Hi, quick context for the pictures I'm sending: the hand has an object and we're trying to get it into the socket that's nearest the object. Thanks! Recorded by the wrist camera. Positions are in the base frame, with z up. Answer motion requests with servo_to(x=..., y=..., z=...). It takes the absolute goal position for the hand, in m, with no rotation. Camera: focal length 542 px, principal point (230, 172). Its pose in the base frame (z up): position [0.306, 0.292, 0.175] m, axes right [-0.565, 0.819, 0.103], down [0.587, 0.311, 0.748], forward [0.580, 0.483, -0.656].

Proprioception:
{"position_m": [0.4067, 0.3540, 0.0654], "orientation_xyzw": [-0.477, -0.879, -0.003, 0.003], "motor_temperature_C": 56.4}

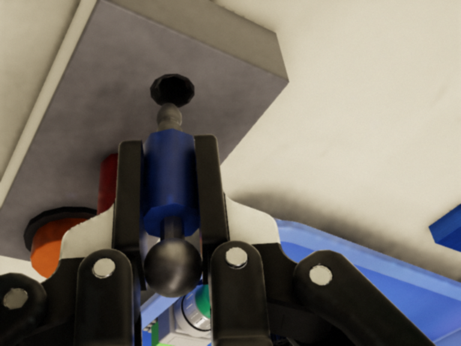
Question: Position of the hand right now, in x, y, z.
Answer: [0.4067, 0.3540, 0.0654]

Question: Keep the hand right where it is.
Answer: servo_to(x=0.4067, y=0.3540, z=0.0654)

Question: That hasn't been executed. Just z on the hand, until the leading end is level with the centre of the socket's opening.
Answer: servo_to(x=0.4067, y=0.3540, z=0.0542)
